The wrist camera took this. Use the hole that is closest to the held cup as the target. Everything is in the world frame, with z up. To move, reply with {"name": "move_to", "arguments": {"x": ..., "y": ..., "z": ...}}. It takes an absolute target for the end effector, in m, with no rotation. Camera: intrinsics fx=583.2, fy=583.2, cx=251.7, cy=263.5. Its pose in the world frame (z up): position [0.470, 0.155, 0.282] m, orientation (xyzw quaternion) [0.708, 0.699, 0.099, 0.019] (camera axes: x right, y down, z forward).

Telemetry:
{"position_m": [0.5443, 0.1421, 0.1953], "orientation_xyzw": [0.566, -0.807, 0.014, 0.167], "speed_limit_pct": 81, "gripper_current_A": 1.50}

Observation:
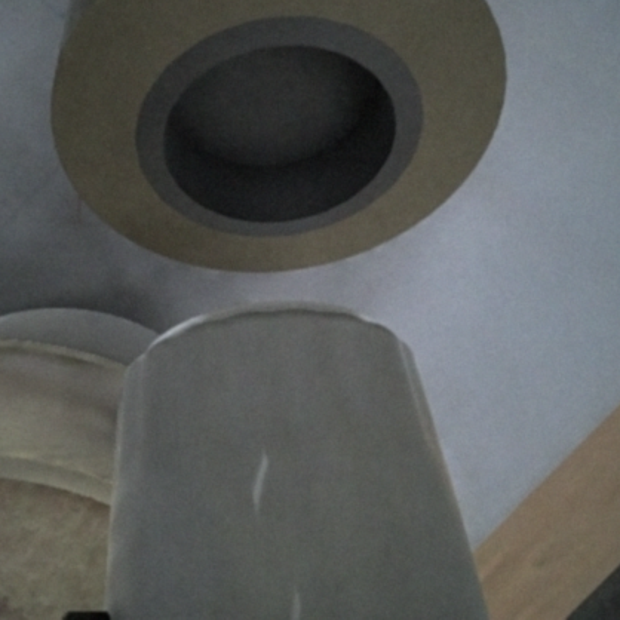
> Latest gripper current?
1.50 A
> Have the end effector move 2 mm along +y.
{"name": "move_to", "arguments": {"x": 0.5443, "y": 0.1441, "z": 0.1953}}
